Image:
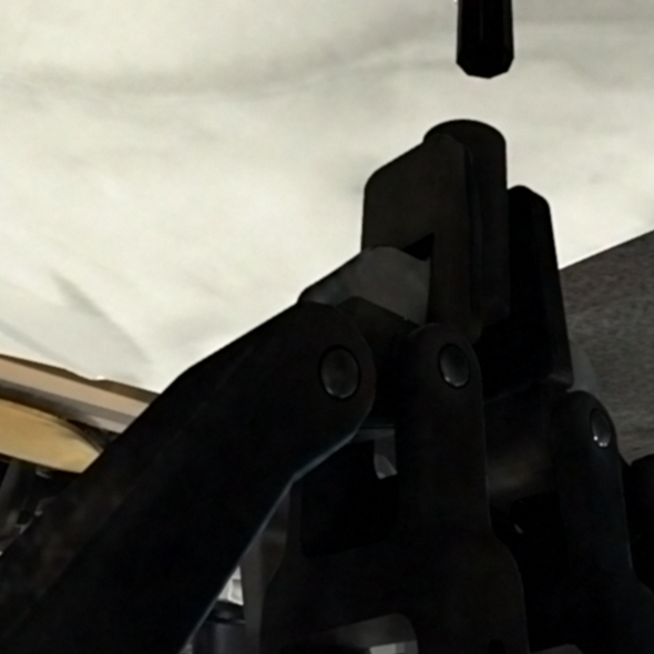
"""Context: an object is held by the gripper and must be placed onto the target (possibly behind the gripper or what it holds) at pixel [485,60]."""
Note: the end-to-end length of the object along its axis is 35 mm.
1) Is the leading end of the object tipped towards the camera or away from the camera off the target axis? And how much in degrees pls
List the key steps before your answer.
If it were straight, the object would be seen about 54° from end-on
It's seen about 54° from end-on
Its rear end leans 54 - 54 = 0°
=> 0 degrees

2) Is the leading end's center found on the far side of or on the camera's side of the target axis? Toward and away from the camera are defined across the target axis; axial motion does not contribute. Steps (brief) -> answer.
Leading end at [464, 143], target at [485, 60]
Gap along the axis ≈ 20.9 mm
Pushed straight on, it lands at [465, 66]
Its miss has a component of 6.0 px away from the camera
Scale that way ≈ 3.1 px/mm
Offset = 6.0 / 3.1 = 1.9 mm
=> far side

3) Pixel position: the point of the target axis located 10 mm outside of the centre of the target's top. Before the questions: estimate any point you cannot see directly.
[485, 95]

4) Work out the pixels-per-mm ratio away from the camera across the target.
3.1

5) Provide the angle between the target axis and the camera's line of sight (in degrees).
47 degrees
